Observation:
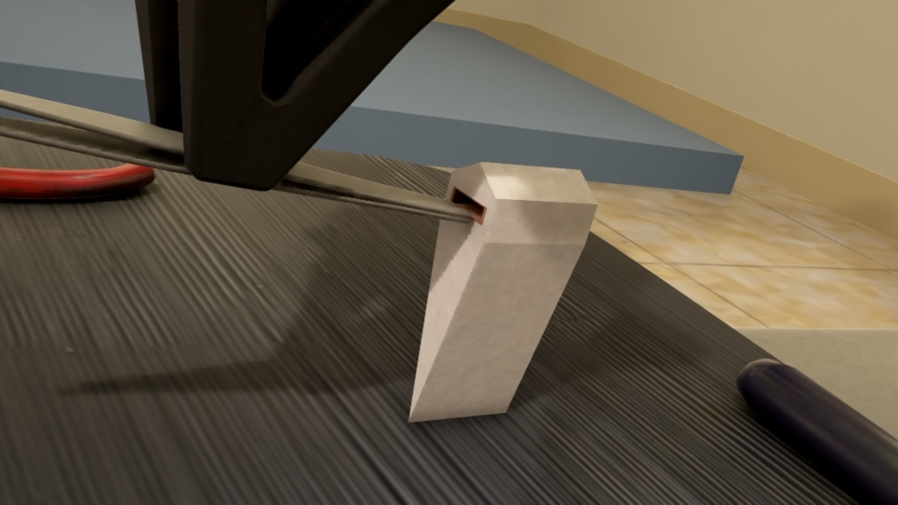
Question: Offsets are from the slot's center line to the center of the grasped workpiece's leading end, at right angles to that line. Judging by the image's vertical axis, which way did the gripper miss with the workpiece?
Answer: Down

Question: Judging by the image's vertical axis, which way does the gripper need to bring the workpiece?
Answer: Up

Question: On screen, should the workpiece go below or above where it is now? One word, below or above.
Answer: above

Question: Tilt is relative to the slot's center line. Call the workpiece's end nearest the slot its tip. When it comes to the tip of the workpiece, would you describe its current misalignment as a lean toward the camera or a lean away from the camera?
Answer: Away

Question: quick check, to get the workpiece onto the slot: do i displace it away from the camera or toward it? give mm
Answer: toward the camera, 0.6 mm

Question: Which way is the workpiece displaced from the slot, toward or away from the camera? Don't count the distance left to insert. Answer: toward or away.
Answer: away

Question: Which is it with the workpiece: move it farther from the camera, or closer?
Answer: Move it closer to the camera, 0.6 mm.

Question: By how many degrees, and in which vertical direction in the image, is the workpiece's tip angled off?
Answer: 7° down
